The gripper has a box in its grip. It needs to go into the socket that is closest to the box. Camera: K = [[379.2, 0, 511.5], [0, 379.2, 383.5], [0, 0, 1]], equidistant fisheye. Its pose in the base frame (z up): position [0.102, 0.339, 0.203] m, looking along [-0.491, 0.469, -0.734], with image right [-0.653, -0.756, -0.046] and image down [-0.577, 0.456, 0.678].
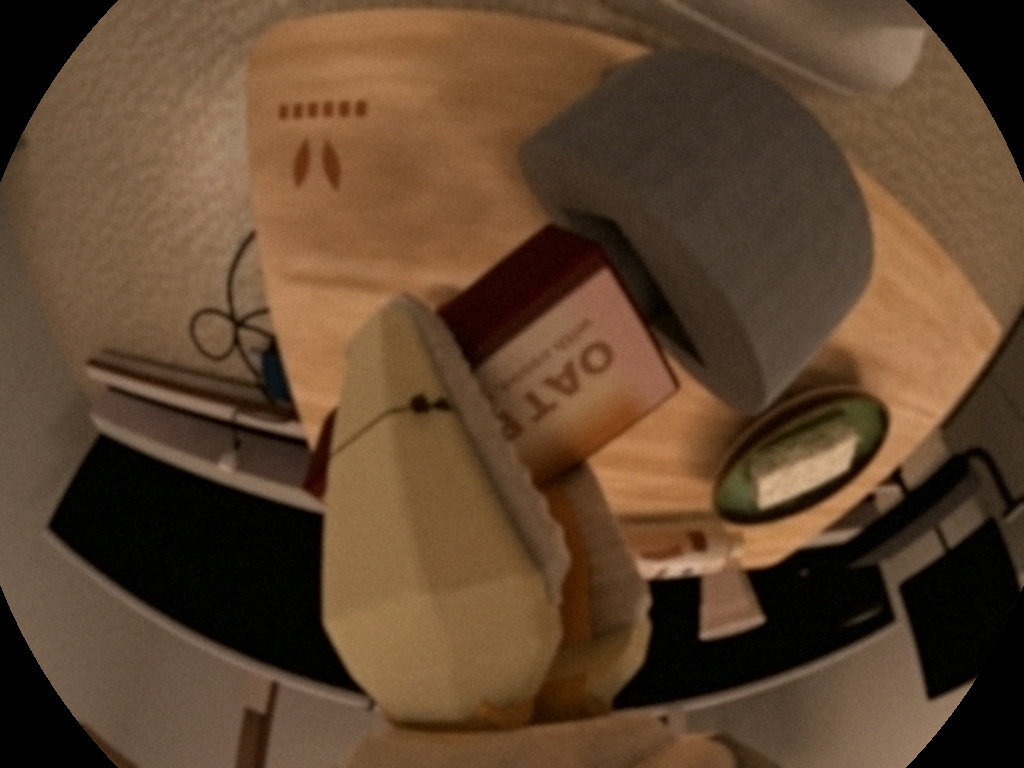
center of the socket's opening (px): [634, 283]
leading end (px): [618, 300]
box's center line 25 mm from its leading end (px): [559, 346]
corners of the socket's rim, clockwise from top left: [557, 205], [614, 218], [708, 370], [644, 321]
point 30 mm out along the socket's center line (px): [569, 341]
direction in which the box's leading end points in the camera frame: [0.78, -0.60, -0.18]
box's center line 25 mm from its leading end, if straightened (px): [563, 350]
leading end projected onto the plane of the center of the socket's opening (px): [636, 284]
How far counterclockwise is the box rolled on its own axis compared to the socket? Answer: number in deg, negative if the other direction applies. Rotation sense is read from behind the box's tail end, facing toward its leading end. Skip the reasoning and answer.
0
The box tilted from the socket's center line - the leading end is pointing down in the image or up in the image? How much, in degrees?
4° down
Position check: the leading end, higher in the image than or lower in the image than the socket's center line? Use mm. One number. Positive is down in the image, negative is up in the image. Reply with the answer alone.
+1
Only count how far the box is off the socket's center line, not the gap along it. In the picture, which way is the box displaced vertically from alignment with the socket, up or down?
Down
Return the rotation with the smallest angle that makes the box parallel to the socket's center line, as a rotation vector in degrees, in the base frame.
[1, -1, 4]
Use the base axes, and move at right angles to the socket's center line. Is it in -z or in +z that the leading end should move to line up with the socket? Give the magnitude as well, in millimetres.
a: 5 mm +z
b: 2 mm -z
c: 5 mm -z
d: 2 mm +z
b
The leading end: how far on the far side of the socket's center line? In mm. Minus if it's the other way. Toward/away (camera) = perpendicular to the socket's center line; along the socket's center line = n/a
-2
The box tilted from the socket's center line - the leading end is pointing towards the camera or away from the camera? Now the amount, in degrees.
1° away
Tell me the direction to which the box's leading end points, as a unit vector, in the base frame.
[-0.07, -0.95, -0.31]
